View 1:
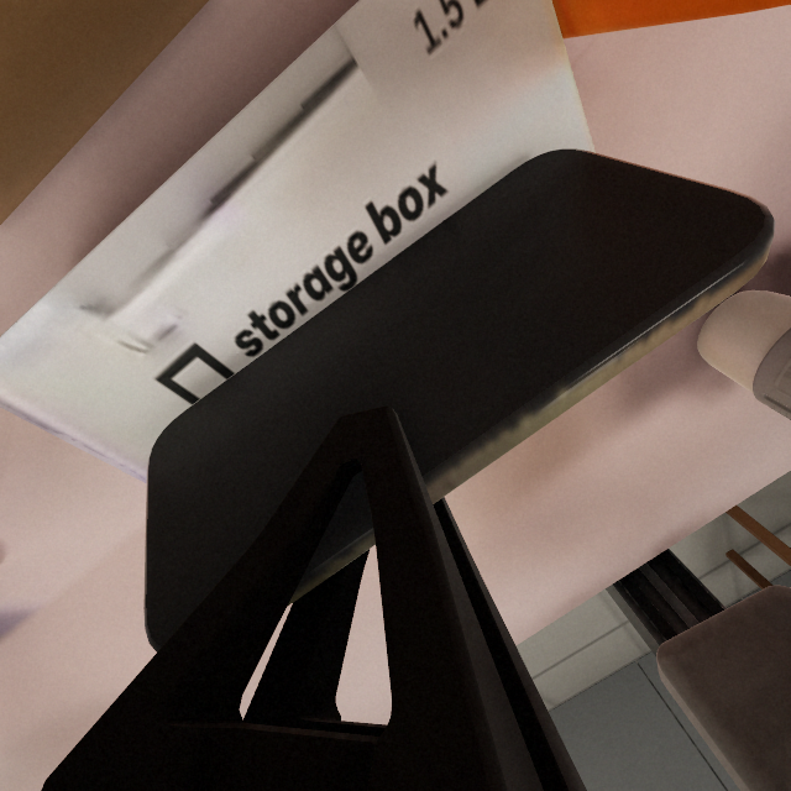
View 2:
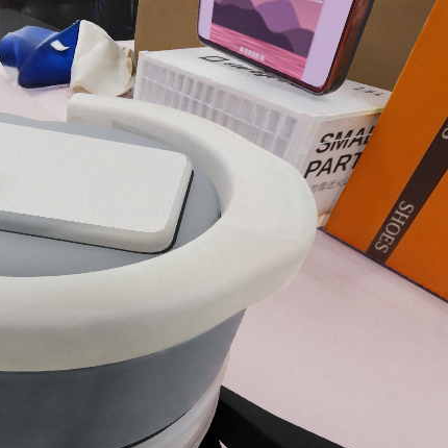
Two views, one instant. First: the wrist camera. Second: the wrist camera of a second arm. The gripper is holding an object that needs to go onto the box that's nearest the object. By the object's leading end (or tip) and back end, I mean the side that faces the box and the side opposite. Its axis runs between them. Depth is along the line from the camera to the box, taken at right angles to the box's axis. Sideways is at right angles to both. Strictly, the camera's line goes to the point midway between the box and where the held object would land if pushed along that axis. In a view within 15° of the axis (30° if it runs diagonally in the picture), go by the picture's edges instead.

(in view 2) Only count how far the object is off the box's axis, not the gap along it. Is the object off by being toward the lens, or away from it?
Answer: Toward the lens, 11.2 mm.

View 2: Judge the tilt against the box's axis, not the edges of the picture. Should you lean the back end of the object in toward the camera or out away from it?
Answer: away

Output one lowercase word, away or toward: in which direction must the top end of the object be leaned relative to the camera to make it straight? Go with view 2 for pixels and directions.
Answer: away

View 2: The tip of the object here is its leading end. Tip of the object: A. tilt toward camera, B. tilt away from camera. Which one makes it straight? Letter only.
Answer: A

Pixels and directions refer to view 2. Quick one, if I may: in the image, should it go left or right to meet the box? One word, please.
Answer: right

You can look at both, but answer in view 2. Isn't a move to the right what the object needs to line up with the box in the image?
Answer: Yes

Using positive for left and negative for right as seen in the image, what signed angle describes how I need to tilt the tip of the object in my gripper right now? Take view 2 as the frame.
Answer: 5°

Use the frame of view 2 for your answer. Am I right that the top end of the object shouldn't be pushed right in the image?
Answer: No

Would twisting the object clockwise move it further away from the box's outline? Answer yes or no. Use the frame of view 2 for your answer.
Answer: Yes
